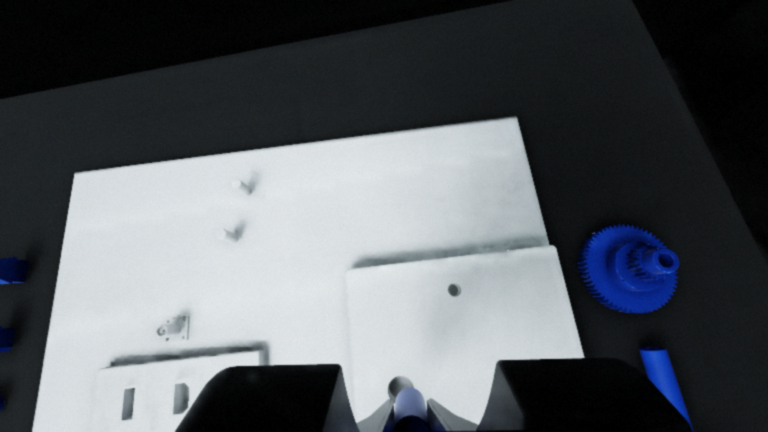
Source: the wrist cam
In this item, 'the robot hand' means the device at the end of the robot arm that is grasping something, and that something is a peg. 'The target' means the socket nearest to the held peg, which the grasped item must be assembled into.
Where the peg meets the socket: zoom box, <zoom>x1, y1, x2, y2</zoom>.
<zoom>350, 312, 470, 432</zoom>
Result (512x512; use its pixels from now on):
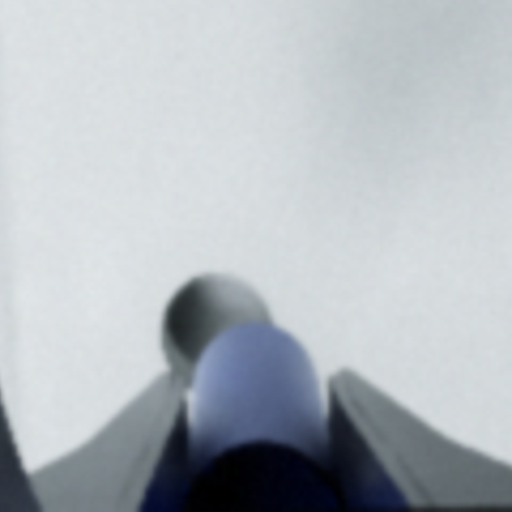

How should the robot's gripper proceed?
Move the peg 5 mm to the left and 3 mm toward the bottom of the picture. Then guide it straight in.
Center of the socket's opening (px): (218, 335)
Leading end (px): (256, 391)
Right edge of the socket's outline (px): (275, 335)
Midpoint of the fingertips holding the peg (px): (250, 407)
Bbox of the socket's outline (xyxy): [162, 274, 273, 397]
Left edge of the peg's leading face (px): (193, 390)
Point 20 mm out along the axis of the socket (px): (217, 373)

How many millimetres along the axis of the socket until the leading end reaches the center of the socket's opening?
Can't tell exactly from nearly end-on: probably 26 to 50 mm. A side view would help.
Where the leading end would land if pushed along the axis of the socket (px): (251, 316)
